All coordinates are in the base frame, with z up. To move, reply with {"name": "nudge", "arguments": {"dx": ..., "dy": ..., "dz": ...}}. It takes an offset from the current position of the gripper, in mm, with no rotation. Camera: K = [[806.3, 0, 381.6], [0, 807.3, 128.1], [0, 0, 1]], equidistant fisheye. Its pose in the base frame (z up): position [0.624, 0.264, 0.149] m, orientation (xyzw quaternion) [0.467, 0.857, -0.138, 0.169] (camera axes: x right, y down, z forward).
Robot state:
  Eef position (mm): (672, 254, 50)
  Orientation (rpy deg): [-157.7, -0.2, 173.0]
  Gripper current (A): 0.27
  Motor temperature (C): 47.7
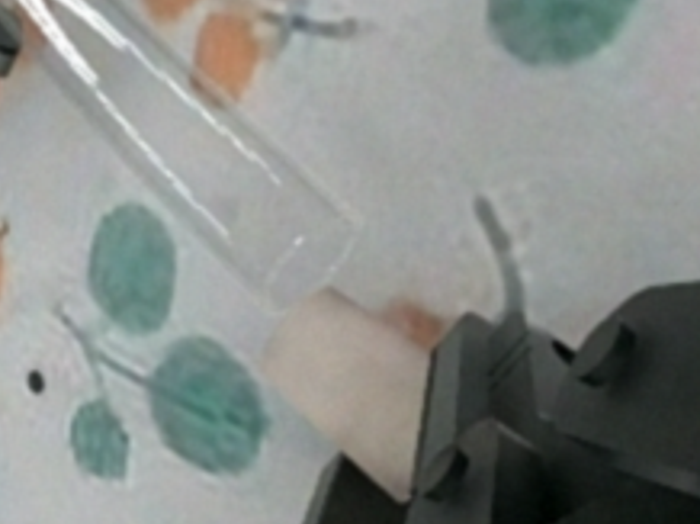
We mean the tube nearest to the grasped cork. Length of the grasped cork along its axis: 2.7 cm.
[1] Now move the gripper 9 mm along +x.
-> {"name": "nudge", "arguments": {"dx": 9, "dy": 0, "dz": 0}}

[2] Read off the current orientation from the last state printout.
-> [-157.7, -0.2, 173.0]
